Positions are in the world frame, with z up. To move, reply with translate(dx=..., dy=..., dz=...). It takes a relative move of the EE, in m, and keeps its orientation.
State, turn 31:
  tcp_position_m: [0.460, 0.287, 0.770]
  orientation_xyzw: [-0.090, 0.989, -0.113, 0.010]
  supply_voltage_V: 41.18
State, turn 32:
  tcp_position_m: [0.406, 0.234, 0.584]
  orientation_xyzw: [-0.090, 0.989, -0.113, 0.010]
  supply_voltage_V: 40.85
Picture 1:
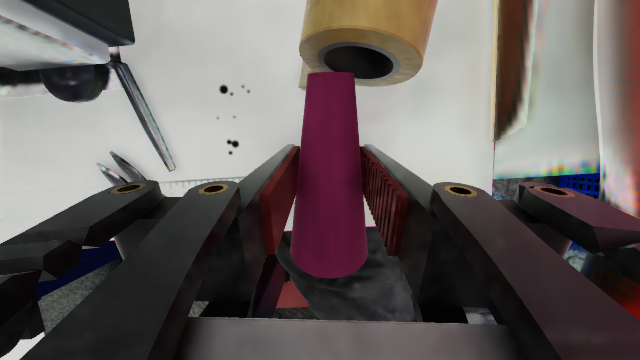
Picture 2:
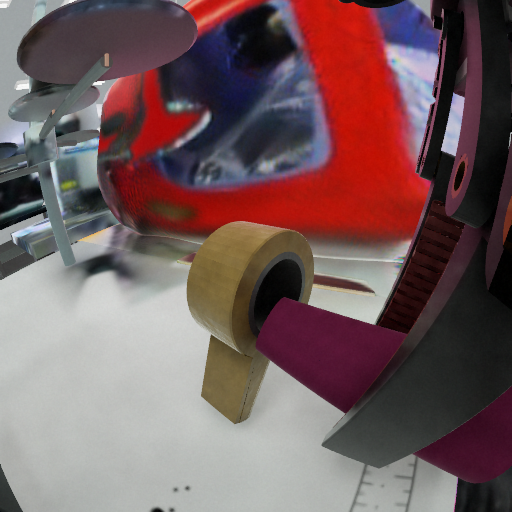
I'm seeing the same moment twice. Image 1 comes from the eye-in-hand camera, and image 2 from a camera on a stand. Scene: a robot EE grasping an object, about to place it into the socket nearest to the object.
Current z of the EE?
0.584
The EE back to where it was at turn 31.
translate(dx=0.054, dy=0.053, dz=0.186)
